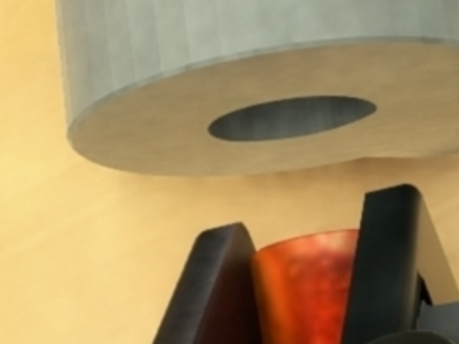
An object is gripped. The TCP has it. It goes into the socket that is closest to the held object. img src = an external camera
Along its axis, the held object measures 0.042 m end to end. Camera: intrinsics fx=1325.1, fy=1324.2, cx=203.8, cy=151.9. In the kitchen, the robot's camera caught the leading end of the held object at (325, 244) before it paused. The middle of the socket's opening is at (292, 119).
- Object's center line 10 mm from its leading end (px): (338, 320)
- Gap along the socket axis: 20.8 mm
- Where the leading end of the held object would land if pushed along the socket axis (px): (303, 91)
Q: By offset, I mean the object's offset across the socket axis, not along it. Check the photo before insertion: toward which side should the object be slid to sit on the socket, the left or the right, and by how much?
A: The left, 2.1 mm
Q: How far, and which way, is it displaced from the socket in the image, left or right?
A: 2.1 mm right
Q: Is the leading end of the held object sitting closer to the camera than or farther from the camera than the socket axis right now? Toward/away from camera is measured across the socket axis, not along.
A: Closer
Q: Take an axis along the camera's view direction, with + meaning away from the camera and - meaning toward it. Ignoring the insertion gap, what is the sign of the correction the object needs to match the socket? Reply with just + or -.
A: +
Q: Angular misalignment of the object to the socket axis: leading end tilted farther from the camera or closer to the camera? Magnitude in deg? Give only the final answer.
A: 1° farther
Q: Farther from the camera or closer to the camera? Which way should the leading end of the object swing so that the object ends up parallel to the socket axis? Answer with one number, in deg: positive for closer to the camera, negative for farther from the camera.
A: +1
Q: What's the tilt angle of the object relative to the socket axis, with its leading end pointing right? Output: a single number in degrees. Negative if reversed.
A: -1
